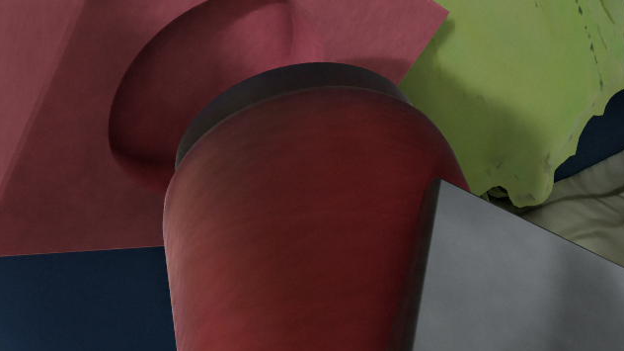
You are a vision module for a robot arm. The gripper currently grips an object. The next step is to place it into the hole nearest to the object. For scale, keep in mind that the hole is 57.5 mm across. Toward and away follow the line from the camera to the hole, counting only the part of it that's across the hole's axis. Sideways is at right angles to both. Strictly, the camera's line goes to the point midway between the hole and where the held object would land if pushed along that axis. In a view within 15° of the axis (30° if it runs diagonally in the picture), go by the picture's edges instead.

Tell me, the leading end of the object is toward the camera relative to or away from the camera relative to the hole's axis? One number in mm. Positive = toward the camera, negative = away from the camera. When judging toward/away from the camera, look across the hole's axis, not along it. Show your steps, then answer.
Leading end at [300, 160], hole at [226, 103]
Gap along the axis ≈ 27.3 mm
Pushed straight in, it lands at [233, 87]
Its miss has a component of 7.9 px toward the camera
Scale that way ≈ 2.86 px/mm
Offset = 7.9 / 2.86 = 2.8 mm
Answer: 2.8
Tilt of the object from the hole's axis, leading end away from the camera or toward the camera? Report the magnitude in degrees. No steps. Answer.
13° away
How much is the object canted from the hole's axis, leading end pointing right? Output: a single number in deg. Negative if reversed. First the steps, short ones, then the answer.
Leading end at [300, 160]
30 mm back along its center line: [333, 284]
If it were straight, that would be at [394, 263]
The difference has a component of 58.5 px left
At about 5.57 px/mm, that's 58.5 / 5.57 = 10.5 mm
Its back end leans asin(10.5 / 30) = 20° that way, so its leading end points right
Answer: 20
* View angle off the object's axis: 49°
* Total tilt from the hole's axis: 24°
